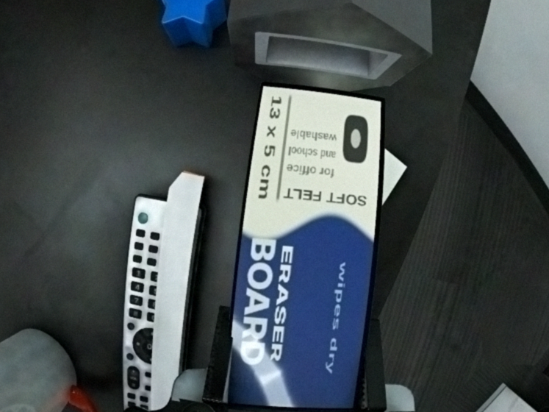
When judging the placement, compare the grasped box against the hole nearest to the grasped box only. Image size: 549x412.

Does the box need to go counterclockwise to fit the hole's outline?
No
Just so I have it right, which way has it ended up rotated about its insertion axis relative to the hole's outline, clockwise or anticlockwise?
Anticlockwise
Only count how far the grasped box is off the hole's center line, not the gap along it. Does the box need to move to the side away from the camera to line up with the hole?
Yes
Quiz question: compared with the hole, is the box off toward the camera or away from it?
Toward it
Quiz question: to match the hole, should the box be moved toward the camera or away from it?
Away from it
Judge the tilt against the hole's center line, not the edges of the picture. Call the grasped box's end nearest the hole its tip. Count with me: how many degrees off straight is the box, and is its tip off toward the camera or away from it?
12 degrees, away from the camera.
